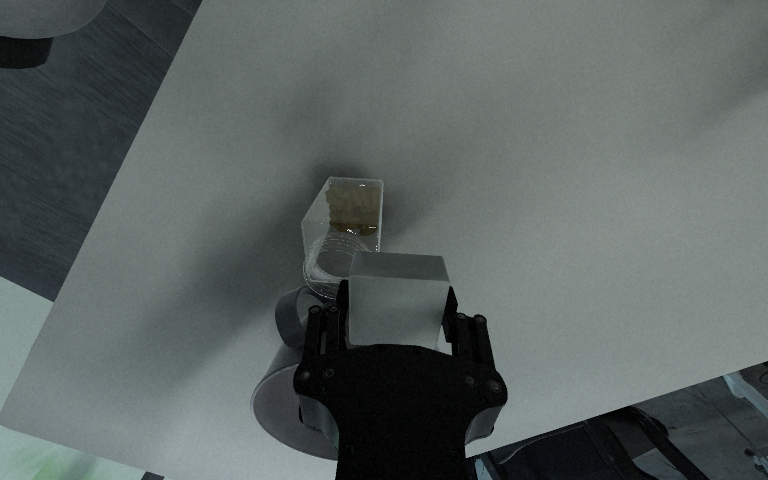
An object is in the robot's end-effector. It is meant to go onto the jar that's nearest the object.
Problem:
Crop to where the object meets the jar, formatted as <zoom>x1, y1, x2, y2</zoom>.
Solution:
<zoom>270, 110, 540, 380</zoom>
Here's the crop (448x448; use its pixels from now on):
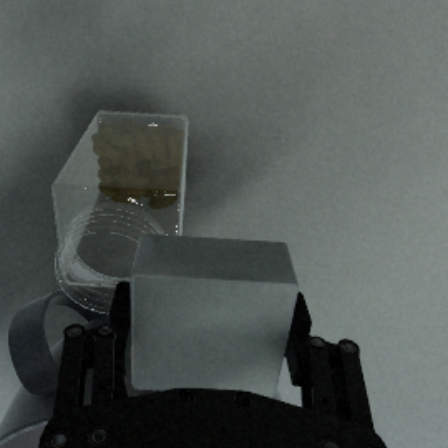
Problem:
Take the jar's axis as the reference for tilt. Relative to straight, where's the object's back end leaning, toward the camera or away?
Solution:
It's leaning toward the camera.
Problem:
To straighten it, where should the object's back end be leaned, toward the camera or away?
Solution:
It should be leaned away from the camera.
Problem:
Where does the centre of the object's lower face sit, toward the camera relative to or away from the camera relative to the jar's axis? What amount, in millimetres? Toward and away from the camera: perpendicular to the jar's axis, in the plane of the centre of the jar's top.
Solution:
Away, 0.7 mm
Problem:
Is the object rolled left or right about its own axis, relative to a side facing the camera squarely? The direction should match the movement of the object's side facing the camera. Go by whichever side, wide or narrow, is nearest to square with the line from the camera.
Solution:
Right
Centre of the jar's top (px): [109, 275]
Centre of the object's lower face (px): [208, 295]
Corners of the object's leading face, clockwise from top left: [139, 232], [288, 242], [268, 350], [139, 341]
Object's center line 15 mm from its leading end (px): [208, 320]
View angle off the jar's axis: 41°
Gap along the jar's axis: 4.4 mm
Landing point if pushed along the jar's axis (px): [208, 288]
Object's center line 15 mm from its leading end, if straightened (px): [208, 322]
